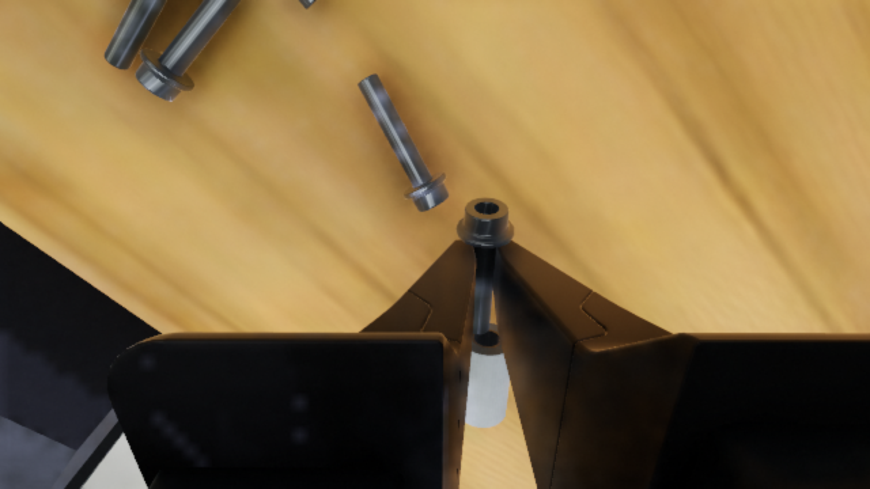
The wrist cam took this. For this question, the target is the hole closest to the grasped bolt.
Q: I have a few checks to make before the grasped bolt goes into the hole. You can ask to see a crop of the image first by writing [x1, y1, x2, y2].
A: [390, 190, 580, 380]
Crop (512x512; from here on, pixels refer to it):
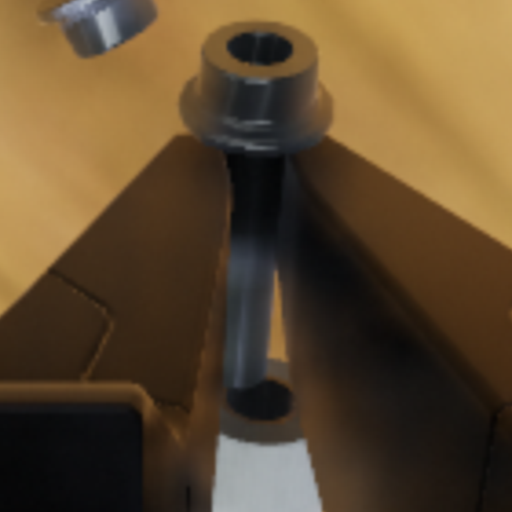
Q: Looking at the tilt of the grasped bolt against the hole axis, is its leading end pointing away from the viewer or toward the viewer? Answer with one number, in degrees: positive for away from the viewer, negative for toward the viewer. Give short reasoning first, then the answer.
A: If it were straight, the grasped bolt would be seen about 54° from end-on
It's seen about 45° from end-on
Its tail end leans 54 - 45 = 9° toward the viewer, so its leading end points away from the viewer
Final answer: +9
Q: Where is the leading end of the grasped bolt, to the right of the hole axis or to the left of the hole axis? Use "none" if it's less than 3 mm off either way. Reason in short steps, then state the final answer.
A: Leading end at (237, 369), hole at (260, 398)
Gap along the axis ≈ 3.1 mm
Pushed straight in, it lands at (235, 395)
Its miss has a component of 25.0 px to the left
Scale that way ≈ 10.25 px/mm
Offset = 25.0 / 10.25 = 2.4 mm
Final answer: none
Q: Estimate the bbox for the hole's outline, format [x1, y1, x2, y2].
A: [225, 377, 295, 420]
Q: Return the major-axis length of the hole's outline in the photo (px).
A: 71 px
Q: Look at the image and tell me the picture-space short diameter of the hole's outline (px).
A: 42 px
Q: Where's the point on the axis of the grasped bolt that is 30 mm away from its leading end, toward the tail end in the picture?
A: (255, 113)
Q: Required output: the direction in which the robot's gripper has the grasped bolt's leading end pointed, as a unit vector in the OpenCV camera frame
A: [0.00, 0.82, 0.58]
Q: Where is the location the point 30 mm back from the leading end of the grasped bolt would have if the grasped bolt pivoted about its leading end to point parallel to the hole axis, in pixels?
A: (259, 85)
